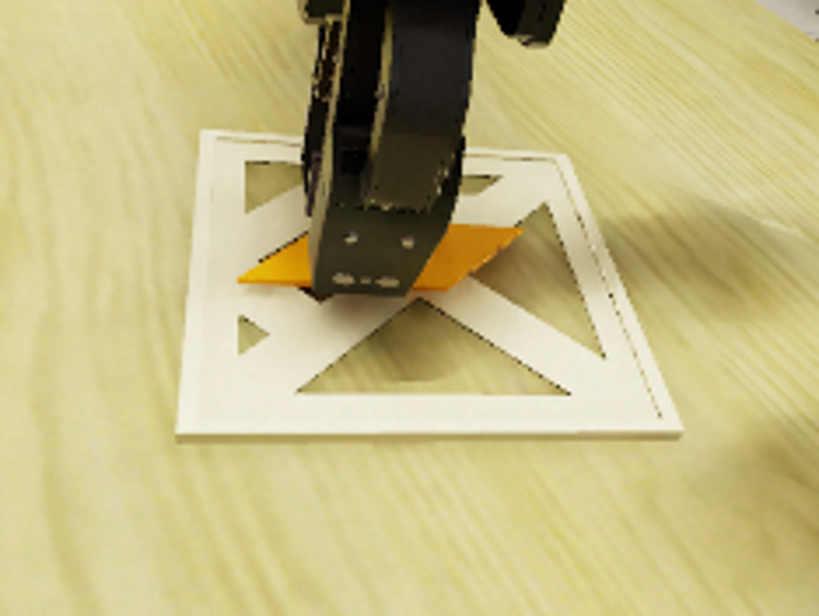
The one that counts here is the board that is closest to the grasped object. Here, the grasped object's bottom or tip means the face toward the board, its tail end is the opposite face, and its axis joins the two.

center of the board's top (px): (413, 266)
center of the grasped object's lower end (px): (390, 256)
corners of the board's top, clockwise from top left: (214, 140), (556, 162), (663, 424), (196, 426)
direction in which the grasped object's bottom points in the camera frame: [-0.19, 0.78, 0.59]
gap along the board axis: 3.0 mm
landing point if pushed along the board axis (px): (389, 263)

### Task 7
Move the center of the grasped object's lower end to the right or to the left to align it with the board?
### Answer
right

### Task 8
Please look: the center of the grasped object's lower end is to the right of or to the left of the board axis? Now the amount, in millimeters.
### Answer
left, 7.6 mm

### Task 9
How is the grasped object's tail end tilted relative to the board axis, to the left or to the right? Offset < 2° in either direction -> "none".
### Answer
none

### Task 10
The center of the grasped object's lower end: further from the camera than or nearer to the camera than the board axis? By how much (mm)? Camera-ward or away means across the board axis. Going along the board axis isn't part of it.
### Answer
nearer, 0.9 mm

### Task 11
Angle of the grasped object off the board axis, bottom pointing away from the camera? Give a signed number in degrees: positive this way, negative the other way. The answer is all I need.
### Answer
0
